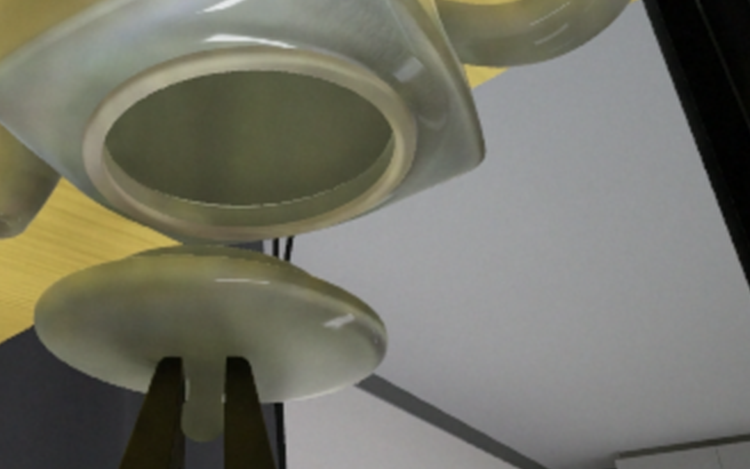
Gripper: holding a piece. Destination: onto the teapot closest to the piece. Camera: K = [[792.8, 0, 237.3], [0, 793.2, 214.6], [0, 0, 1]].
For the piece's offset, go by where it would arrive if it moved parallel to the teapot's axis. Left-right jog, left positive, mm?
-6 mm
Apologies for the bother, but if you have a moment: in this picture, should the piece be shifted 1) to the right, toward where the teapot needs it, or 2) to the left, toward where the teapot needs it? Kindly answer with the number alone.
1
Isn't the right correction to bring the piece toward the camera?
Yes
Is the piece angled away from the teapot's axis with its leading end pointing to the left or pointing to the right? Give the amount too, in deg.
5.3° right
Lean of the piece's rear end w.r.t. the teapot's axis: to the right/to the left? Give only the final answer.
Left
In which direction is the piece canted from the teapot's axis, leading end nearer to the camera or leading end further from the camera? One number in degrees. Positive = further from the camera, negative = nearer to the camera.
0.8
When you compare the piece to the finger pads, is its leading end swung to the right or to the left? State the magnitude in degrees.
3.4° right
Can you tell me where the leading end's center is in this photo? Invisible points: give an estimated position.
(214, 297)
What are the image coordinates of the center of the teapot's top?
(249, 165)
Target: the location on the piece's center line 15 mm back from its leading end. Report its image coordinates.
(206, 383)
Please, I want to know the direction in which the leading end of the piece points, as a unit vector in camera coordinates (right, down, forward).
[0.07, -0.86, 0.50]
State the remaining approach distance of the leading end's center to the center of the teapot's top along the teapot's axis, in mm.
9 mm
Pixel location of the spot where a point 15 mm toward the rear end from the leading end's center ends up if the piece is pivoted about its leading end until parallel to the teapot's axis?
(215, 384)
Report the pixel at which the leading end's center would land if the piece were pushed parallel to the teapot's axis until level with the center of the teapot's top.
(213, 248)
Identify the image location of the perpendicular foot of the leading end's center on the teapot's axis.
(252, 221)
